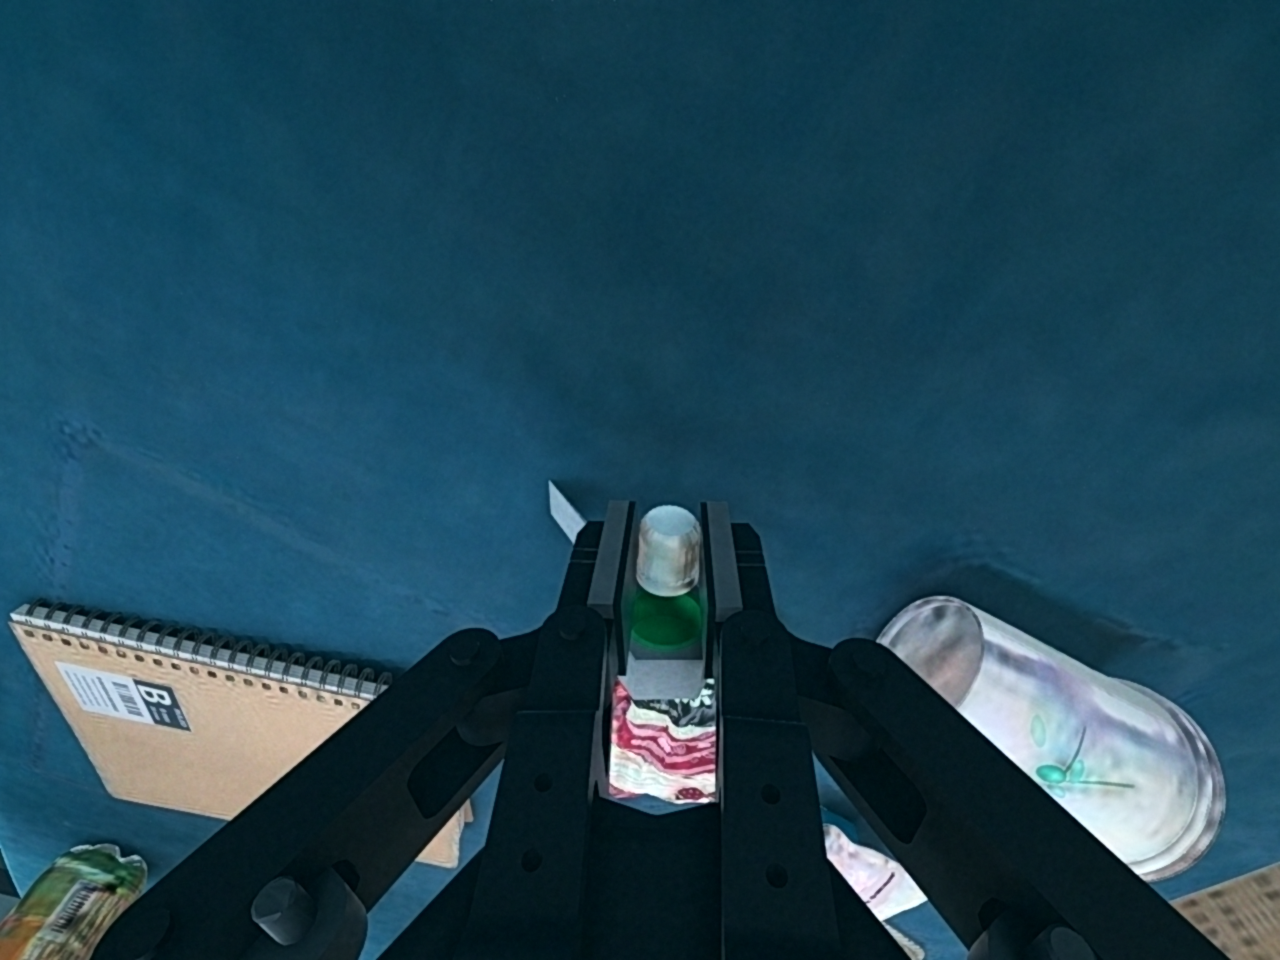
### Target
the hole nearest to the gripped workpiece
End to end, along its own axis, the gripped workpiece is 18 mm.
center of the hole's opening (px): [665, 615]
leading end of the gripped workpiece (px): [667, 574]
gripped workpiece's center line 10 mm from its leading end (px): [669, 544]
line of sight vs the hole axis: 43°
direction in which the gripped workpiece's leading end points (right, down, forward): [-0.02, 0.83, 0.56]
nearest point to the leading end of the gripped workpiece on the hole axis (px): [668, 579]
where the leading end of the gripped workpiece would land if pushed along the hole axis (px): [664, 610]
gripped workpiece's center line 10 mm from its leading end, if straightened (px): [670, 544]
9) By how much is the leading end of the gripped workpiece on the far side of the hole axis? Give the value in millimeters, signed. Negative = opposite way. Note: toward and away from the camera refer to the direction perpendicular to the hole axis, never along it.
2.1
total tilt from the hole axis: 2°
